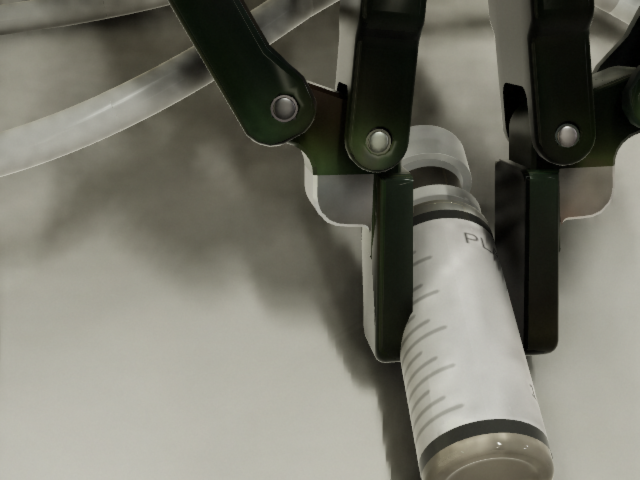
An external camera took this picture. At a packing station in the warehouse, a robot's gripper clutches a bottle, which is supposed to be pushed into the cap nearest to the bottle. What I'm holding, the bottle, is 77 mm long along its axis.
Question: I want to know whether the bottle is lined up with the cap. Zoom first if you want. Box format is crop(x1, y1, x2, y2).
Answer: crop(260, 130, 610, 480)
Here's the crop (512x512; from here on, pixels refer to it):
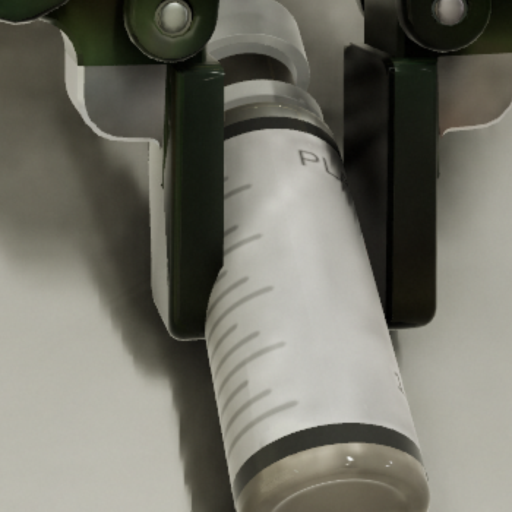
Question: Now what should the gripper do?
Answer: It's lined up and straight, so guide it straight in.
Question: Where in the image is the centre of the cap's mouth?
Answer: (239, 85)
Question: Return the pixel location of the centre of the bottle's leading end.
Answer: (241, 90)
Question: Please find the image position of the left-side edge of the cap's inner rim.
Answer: (182, 97)
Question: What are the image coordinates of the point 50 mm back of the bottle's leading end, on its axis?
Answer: (298, 348)
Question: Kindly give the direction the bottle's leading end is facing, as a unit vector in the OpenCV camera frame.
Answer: [-0.09, -0.72, 0.69]
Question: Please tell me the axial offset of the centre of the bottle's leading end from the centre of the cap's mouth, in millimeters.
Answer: 1.1 mm
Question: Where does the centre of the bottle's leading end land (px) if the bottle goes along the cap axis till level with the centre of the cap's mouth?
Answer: (240, 85)
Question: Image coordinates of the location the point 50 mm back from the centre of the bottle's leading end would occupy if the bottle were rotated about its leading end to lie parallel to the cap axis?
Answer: (297, 350)
